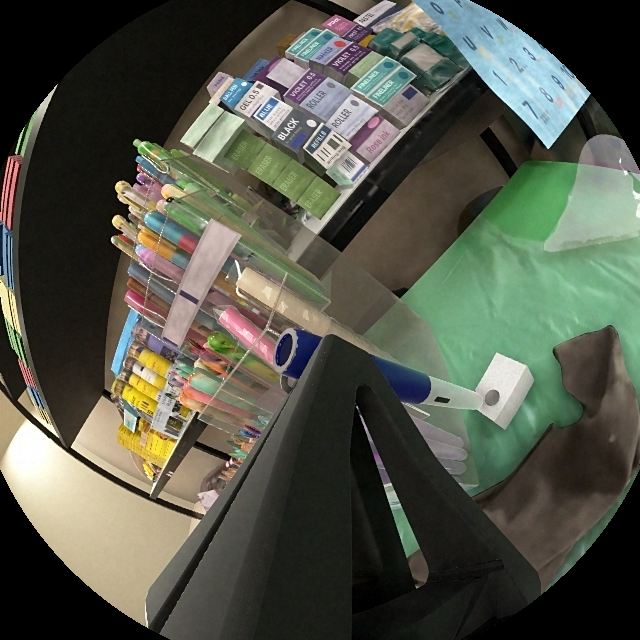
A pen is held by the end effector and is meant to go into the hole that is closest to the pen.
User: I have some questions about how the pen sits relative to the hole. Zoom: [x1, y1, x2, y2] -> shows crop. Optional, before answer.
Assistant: [440, 350, 540, 450]
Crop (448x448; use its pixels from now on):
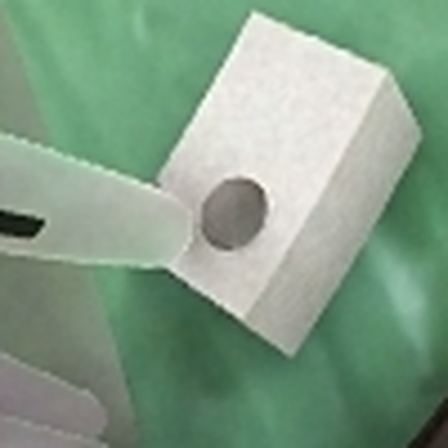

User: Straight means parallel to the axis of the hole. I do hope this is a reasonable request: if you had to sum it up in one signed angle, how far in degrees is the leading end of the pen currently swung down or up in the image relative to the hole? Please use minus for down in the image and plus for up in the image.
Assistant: +13.9°

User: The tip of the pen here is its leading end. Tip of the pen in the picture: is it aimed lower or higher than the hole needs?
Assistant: higher
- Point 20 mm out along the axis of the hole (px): (191, 174)
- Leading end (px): (166, 231)

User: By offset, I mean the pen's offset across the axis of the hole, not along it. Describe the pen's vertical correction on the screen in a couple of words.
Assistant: Move it up

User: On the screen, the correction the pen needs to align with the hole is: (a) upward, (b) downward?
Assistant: (a) upward
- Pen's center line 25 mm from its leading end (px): (110, 219)
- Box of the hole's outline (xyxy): [199, 176, 267, 250]
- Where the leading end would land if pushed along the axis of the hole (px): (209, 264)
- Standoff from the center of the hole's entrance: 19.0 mm
